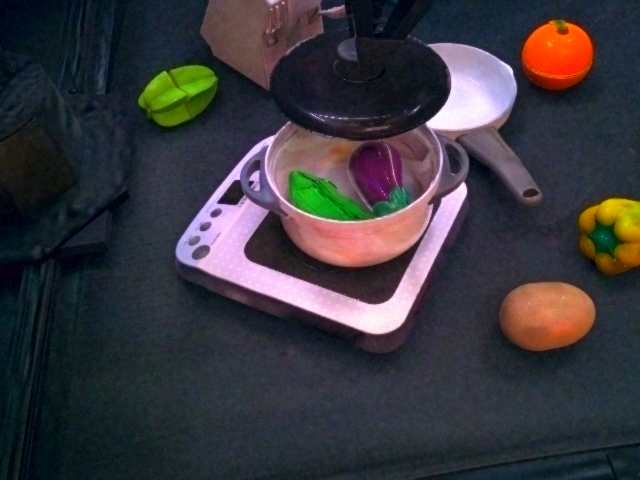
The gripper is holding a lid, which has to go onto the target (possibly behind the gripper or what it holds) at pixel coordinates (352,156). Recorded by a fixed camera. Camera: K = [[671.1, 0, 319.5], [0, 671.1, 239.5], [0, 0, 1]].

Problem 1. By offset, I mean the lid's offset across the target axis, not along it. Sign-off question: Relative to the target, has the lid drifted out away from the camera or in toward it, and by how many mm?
Out away from the camera, 29.1 mm
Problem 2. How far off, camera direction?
29.1 mm too far from the camera.
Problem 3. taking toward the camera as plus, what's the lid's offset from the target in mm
-29.1 mm
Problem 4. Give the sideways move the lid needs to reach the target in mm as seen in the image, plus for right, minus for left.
-6.4 mm
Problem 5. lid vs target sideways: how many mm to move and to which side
6.4 mm, left
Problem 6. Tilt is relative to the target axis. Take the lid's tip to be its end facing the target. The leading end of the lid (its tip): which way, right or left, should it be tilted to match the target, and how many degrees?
Right, 2°
